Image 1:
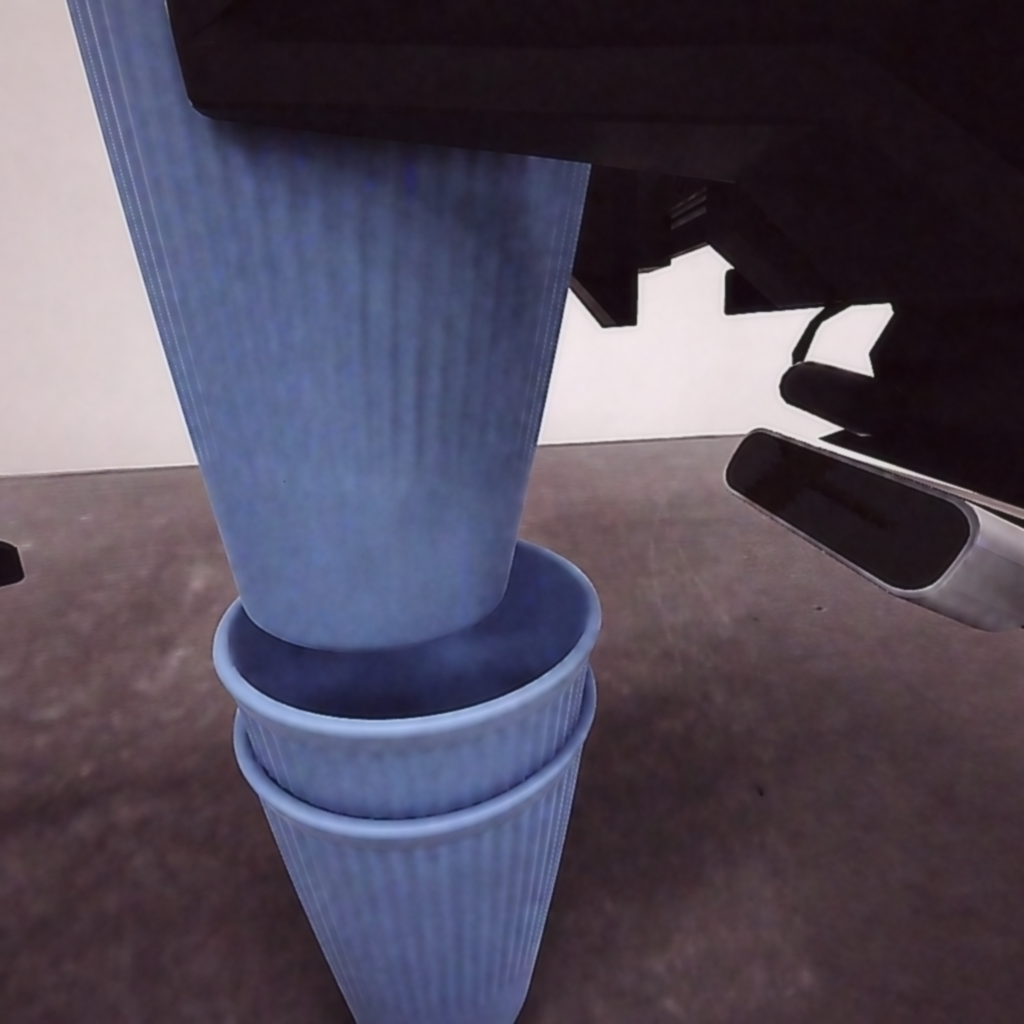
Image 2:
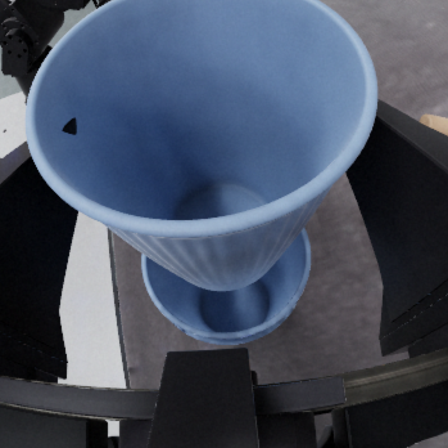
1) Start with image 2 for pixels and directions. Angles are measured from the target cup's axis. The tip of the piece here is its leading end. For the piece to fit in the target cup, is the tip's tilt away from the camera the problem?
Yes
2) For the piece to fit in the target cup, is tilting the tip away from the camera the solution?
No
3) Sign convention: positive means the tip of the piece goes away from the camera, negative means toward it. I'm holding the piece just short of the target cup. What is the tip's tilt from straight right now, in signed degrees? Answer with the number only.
3
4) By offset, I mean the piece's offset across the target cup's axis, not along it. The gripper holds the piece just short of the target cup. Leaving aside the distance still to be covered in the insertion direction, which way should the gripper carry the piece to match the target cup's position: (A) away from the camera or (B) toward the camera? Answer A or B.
B
